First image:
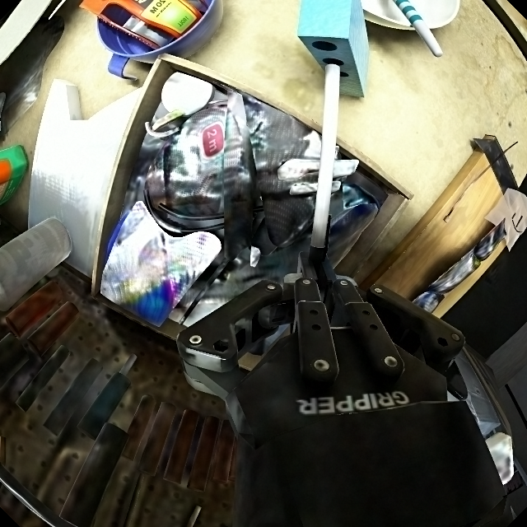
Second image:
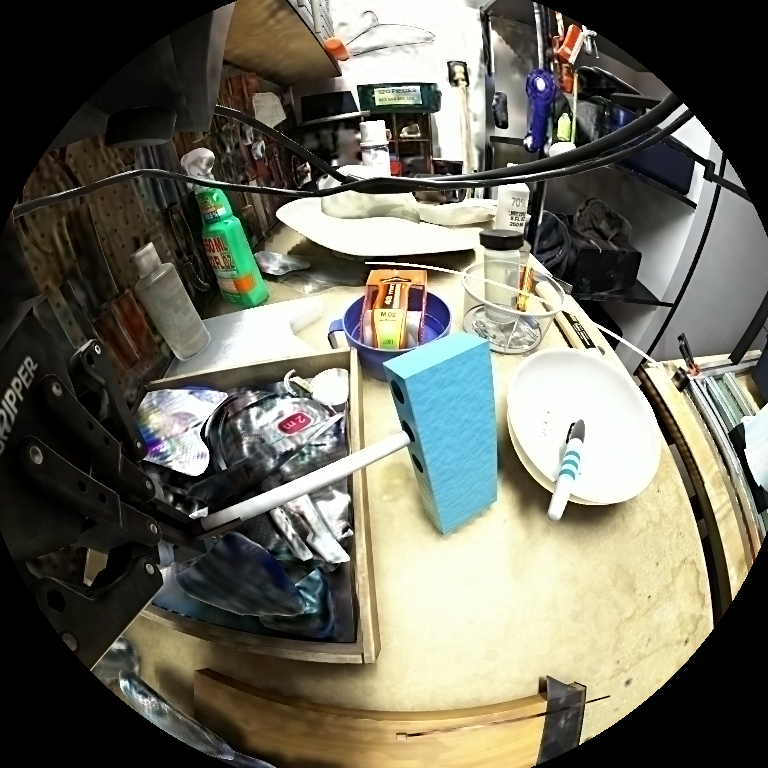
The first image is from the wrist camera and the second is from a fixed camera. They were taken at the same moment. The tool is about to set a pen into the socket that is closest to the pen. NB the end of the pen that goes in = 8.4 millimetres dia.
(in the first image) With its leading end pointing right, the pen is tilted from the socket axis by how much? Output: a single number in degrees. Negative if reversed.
-4
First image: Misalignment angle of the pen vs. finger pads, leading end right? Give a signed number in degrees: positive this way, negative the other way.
1
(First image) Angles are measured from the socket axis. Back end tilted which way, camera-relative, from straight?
Toward the camera.
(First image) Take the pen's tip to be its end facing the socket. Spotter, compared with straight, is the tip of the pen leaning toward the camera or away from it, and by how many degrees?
Away from the camera, 6°
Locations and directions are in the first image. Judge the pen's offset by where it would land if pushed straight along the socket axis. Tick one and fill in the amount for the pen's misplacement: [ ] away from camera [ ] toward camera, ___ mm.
Away from camera, 3.5 mm
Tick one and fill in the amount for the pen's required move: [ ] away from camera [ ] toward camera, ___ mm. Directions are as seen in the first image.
Toward camera, 3.5 mm
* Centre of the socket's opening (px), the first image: (333, 61)
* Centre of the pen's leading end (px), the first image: (332, 66)
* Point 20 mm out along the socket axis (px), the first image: (329, 92)
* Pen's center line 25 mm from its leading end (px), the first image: (331, 103)
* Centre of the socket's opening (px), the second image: (408, 431)
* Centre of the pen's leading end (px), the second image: (406, 437)
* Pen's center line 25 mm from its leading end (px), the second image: (363, 458)
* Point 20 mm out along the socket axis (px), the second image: (373, 448)
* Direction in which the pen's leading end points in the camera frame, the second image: [0.86, -0.36, 0.35]
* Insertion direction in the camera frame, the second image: [0.88, -0.40, 0.24]
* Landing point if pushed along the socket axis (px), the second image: (409, 435)
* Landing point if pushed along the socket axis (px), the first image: (333, 63)
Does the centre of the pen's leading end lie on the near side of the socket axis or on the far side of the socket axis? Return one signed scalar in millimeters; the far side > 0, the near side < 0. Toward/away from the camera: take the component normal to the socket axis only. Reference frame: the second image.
2.7
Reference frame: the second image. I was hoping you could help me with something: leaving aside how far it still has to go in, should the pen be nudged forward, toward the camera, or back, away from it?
forward
